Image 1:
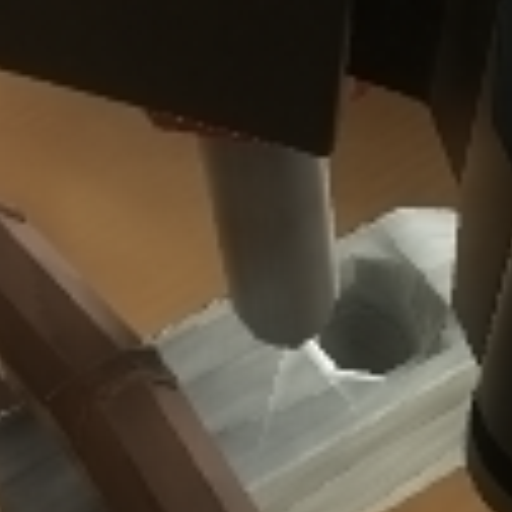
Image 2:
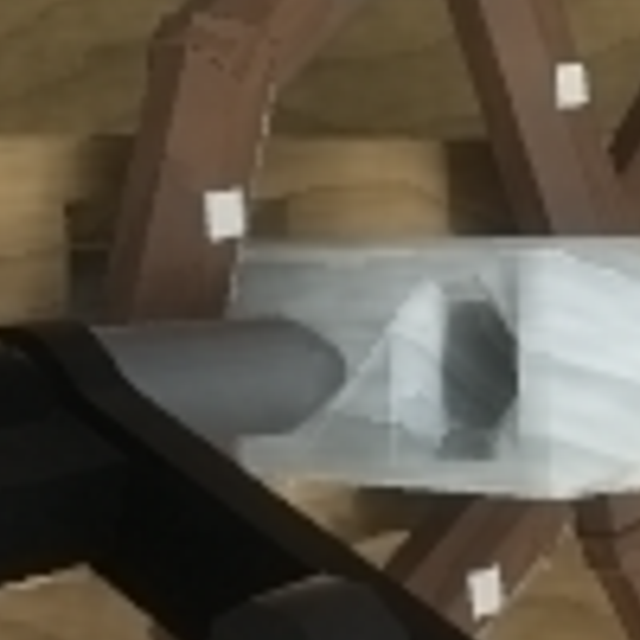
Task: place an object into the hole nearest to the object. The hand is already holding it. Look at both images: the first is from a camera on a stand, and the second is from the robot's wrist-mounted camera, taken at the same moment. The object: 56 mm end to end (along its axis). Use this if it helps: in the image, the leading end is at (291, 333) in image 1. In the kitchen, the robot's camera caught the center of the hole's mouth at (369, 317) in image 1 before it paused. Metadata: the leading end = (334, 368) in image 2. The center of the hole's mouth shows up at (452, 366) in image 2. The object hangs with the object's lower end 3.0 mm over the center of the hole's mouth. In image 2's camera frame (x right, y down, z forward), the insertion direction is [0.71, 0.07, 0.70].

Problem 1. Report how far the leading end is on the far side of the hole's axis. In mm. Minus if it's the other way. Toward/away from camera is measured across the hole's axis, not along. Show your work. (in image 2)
Image 2: leading end at (334, 368), hole at (452, 366)
Image 1: leading end at (291, 333), hole at (369, 317)
Let g be the gap along the axis, d the offset away from image 2's camera, and s the offset downward in image 2
s ≈ -0.4 mm
In image 2 it looks 6.3 mm out along the axis: 0.7 g + 0.71 d = 6.3
In image 1 it looks -1.1 mm out along the axis: 0.58 g - 0.52 d - 0.62 s = -1.1
Solving: g = 3.0 mm, d = 5.9 mm
Answer: 5.9
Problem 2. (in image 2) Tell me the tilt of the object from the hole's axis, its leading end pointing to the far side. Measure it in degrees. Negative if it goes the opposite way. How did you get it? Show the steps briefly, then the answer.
If it were straight, the object would be seen about 47° from end-on
It's seen about 51° from end-on
Its tail end leans 51 - 47 = 4° to the far side, so its leading end points to the near side
Answer: -4
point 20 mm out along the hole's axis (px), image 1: (373, 104)
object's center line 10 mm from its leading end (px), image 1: (276, 240)
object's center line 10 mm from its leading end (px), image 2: (183, 382)
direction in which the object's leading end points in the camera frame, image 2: [0.76, 0.04, 0.65]
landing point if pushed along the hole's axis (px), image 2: (375, 365)
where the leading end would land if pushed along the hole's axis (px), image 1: (292, 360)
